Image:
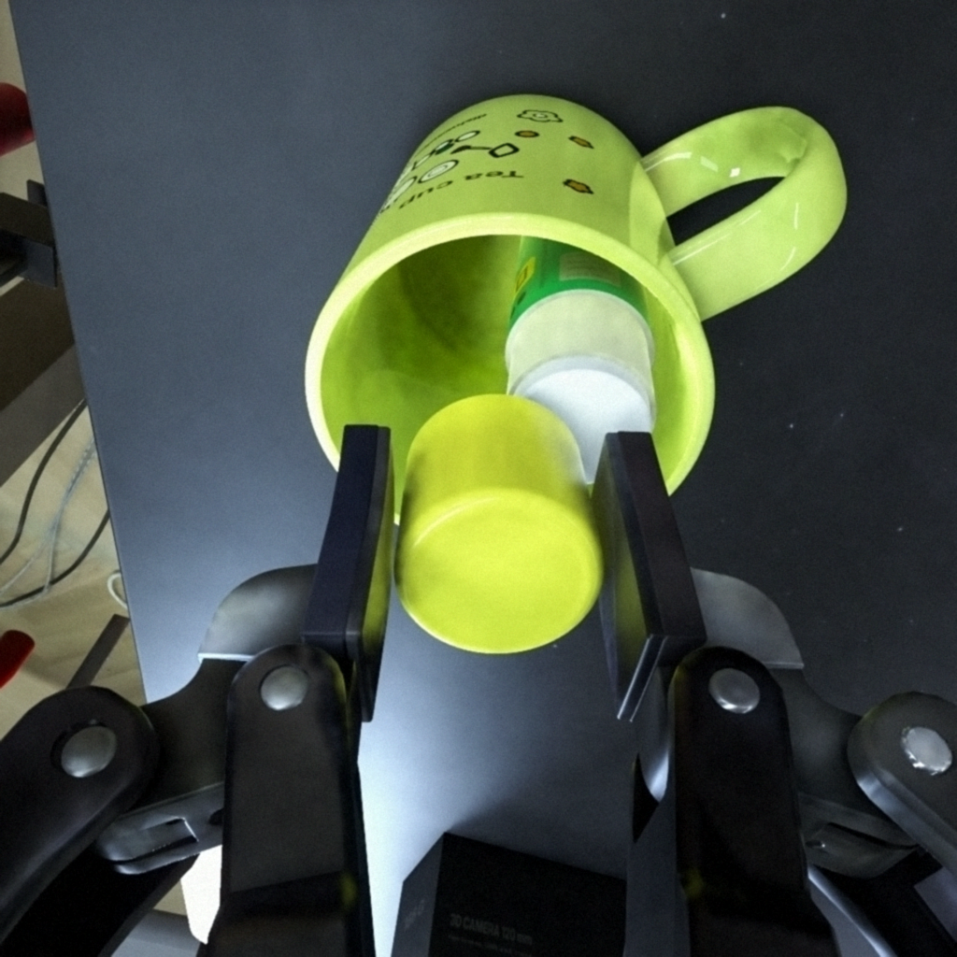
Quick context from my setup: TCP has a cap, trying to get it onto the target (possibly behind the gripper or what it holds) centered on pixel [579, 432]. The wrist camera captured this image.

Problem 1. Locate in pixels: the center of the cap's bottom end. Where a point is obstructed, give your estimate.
(493, 471)
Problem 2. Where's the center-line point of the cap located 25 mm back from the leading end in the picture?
(498, 563)
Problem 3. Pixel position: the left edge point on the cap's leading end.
(406, 472)
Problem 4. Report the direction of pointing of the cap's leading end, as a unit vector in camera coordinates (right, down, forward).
[-0.01, -0.54, 0.84]
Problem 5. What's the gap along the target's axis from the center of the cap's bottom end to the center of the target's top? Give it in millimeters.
5 mm
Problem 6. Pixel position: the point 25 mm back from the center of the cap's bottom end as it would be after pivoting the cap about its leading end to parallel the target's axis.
(480, 577)
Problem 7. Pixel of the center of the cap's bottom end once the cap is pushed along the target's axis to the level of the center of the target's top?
(496, 454)
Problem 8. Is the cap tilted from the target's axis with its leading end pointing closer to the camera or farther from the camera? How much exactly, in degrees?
Farther, 7°
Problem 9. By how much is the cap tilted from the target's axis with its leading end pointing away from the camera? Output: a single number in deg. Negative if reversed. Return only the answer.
7
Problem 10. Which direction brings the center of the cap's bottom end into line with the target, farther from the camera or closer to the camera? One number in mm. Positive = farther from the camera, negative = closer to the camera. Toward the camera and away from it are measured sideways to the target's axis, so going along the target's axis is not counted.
-6
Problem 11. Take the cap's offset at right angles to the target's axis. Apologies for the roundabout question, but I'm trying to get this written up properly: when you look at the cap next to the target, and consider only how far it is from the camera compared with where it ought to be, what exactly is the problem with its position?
It's too far from the camera
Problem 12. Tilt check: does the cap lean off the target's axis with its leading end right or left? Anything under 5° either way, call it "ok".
Left
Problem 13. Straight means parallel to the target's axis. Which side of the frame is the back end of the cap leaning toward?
Right
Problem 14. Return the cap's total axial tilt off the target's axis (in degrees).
9°
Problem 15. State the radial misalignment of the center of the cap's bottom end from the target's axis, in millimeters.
16 mm
